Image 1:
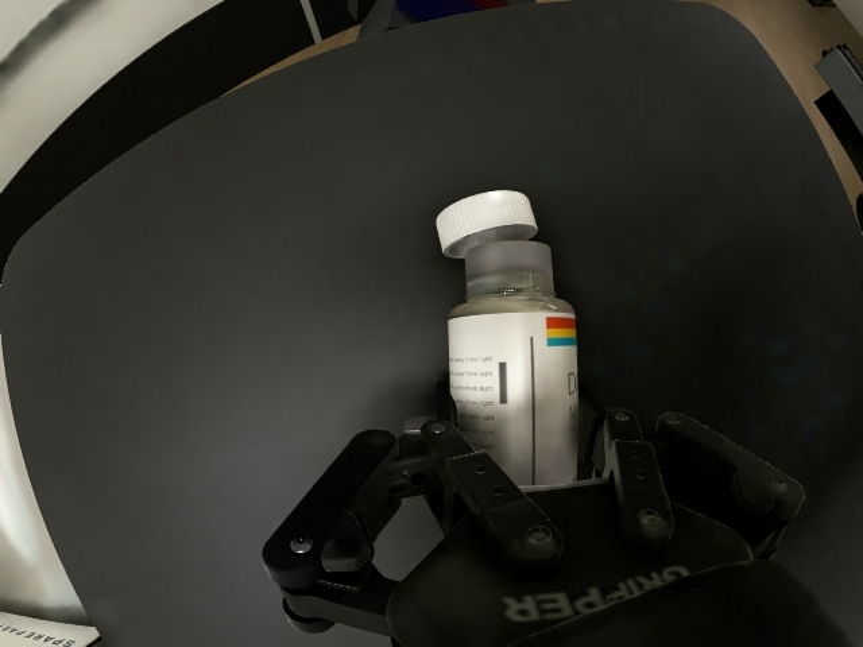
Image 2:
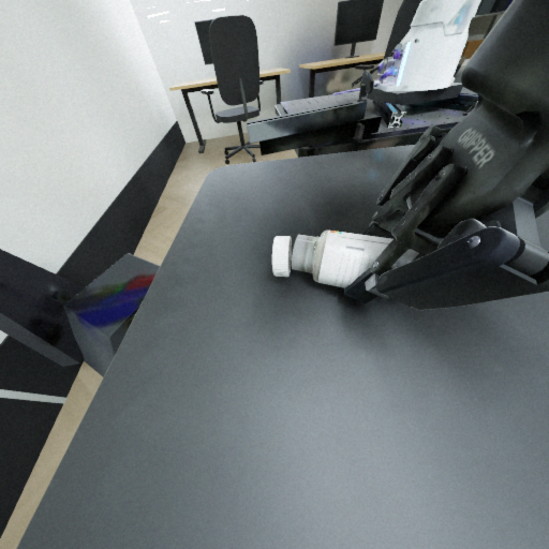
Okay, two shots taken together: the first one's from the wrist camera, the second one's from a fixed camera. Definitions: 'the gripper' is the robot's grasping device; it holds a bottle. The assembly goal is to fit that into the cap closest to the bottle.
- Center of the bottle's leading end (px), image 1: (507, 252)
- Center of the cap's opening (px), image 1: (490, 242)
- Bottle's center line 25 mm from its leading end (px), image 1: (511, 314)
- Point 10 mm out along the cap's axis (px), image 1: (496, 265)
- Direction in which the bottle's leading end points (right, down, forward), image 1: [-0.03, -1.00, 0.08]
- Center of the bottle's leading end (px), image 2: (295, 252)
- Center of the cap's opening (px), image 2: (289, 256)
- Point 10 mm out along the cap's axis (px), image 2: (300, 256)
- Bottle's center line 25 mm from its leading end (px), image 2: (321, 256)
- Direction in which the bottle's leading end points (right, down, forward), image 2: [-0.95, -0.20, 0.25]
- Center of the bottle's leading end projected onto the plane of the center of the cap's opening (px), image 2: (290, 252)
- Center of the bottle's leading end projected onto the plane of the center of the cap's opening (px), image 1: (504, 239)
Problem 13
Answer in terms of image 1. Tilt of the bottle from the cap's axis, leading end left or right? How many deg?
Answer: 11° right
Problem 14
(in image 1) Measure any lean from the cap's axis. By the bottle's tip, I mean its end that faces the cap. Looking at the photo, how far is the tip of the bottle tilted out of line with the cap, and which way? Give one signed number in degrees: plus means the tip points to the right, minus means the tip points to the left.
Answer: 11°
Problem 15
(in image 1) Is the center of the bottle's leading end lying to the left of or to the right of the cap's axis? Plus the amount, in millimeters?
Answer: 5.6 mm right
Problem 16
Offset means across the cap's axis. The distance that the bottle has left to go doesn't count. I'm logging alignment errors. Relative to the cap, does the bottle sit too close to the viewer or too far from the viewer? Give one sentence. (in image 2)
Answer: It sits too far from the viewer.
